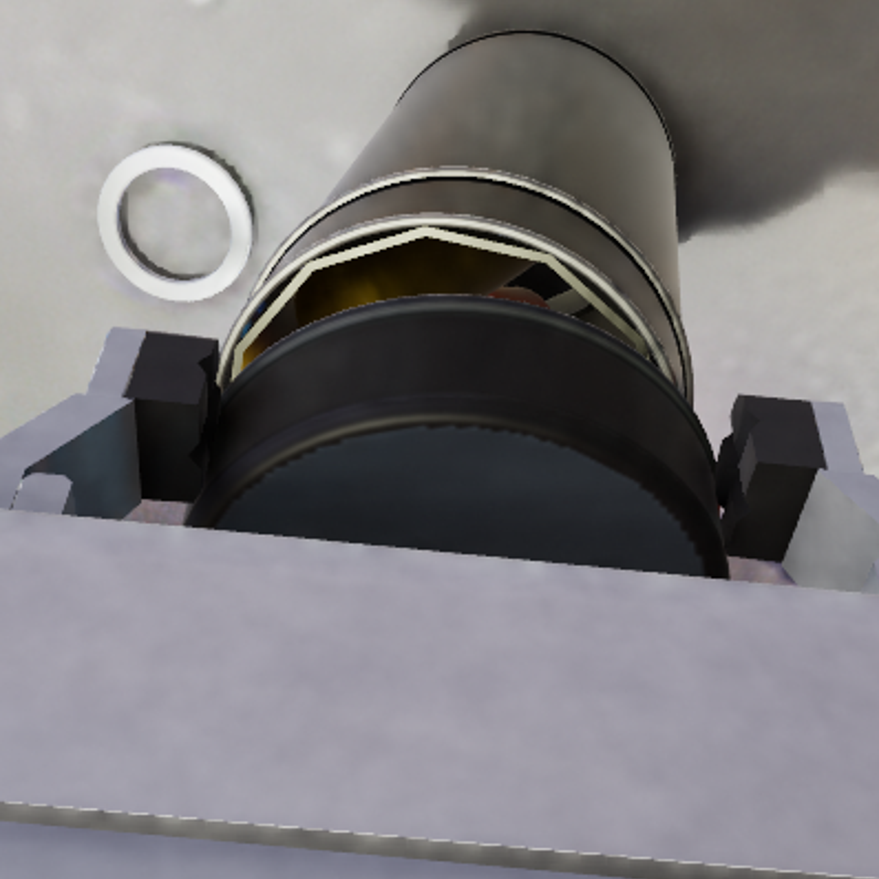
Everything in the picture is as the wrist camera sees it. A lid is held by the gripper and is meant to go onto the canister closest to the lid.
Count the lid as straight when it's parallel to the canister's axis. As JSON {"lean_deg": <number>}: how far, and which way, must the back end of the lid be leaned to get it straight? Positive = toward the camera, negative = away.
{"lean_deg": 12.7}
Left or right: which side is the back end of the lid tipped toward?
Right
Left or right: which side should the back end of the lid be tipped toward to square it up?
Left
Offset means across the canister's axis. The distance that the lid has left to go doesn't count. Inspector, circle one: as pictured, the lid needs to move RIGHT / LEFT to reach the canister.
Left
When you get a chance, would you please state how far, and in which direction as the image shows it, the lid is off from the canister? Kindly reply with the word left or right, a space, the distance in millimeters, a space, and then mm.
right 4.5 mm
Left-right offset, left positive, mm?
-4.5 mm
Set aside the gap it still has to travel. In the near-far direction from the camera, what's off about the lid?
It's too far from the camera.
